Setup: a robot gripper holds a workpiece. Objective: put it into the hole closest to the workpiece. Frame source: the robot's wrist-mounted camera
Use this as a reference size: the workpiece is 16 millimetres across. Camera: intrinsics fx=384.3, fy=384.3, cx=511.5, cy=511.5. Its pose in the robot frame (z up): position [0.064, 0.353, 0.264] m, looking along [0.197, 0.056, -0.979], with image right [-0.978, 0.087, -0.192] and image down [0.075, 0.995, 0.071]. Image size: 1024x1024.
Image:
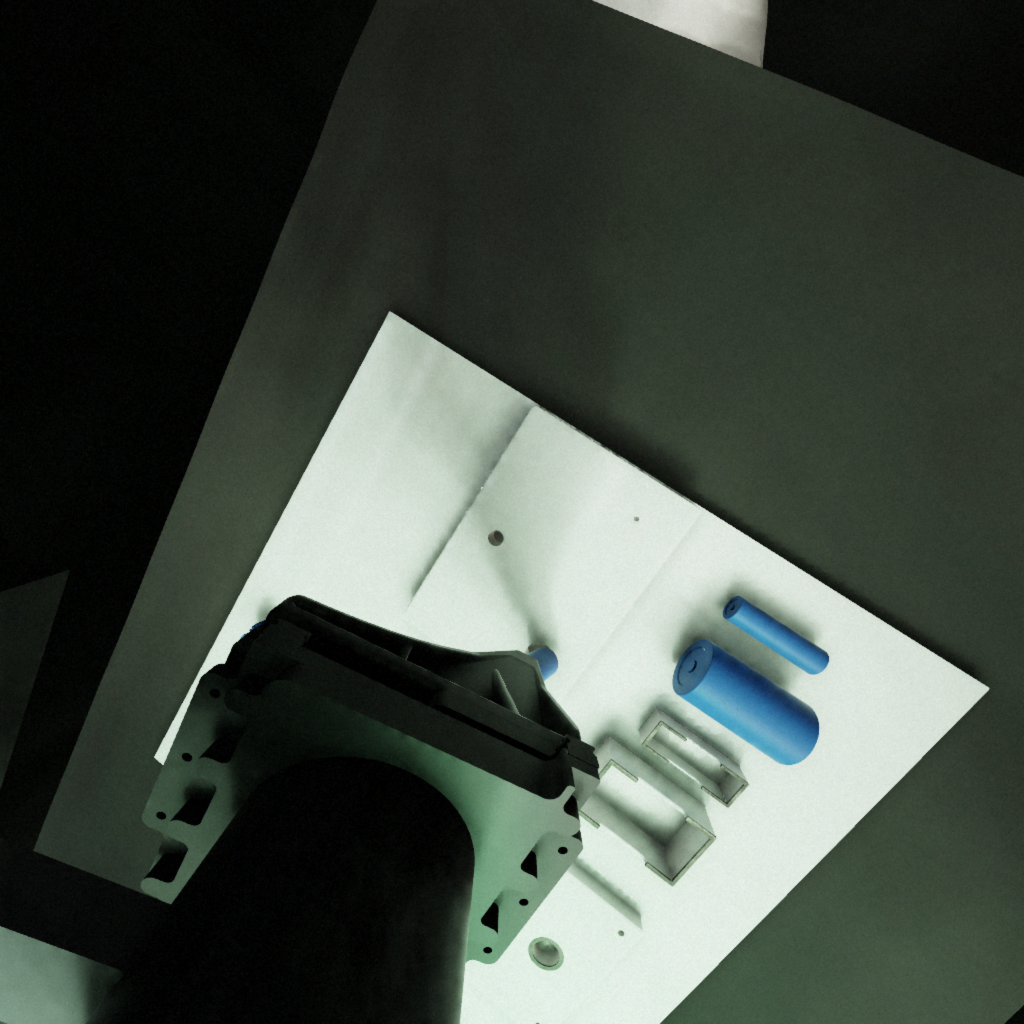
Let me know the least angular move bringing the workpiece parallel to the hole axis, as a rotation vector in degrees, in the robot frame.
[-10, -17, 0]
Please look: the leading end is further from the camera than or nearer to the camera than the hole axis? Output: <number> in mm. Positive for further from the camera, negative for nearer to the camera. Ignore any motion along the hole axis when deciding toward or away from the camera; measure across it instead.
-1.2
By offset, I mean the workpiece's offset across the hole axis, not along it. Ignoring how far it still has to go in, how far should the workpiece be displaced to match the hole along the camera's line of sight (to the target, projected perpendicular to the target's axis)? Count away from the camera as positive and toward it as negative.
+1.2 mm
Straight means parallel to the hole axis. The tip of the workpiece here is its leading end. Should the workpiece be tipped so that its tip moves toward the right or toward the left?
Its tip should move toward the left.
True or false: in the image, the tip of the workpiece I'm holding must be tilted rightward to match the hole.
False
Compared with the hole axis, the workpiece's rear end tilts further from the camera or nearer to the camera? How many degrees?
Nearer, 3.8 deg
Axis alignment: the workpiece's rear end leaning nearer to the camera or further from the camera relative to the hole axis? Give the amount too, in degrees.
Nearer, 3.8 deg
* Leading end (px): (545, 661)
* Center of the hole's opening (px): (538, 657)
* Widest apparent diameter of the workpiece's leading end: 30 px
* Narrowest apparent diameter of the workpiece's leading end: 25 px
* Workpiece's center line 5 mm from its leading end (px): (541, 663)
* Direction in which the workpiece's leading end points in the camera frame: [0.49, 0.08, 0.87]
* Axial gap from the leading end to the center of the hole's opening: 5.2 mm
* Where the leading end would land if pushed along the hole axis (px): (546, 657)
